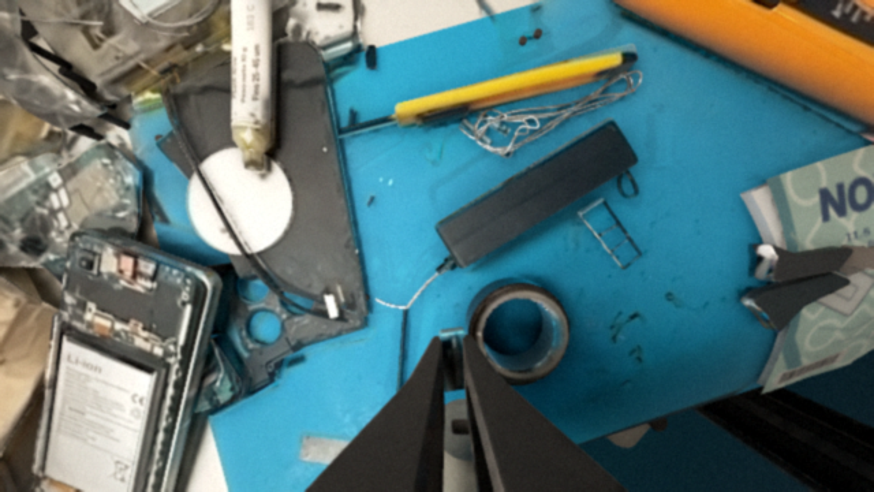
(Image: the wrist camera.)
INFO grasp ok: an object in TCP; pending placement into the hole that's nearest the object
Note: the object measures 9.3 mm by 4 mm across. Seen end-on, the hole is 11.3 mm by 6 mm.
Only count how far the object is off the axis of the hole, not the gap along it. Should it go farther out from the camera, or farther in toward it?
Farther in toward the camera, 7 mm.

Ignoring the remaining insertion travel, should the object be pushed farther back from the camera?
No.

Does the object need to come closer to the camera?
Yes.

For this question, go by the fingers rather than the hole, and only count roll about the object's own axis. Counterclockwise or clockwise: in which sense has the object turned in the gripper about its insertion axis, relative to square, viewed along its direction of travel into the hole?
Counterclockwise

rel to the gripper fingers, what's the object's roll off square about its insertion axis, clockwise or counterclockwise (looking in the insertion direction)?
counterclockwise

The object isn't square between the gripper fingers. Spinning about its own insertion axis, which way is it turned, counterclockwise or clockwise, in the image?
counterclockwise

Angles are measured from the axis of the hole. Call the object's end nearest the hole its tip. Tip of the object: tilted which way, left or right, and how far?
4° to the right

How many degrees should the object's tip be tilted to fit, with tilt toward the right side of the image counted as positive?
-4°

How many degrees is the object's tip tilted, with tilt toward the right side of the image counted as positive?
4°

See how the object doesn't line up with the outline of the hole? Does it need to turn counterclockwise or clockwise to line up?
clockwise

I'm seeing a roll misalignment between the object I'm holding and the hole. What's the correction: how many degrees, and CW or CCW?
7° CW

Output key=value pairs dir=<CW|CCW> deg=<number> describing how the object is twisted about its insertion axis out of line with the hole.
dir=CCW deg=7

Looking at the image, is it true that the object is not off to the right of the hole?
Yes

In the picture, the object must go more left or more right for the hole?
More right
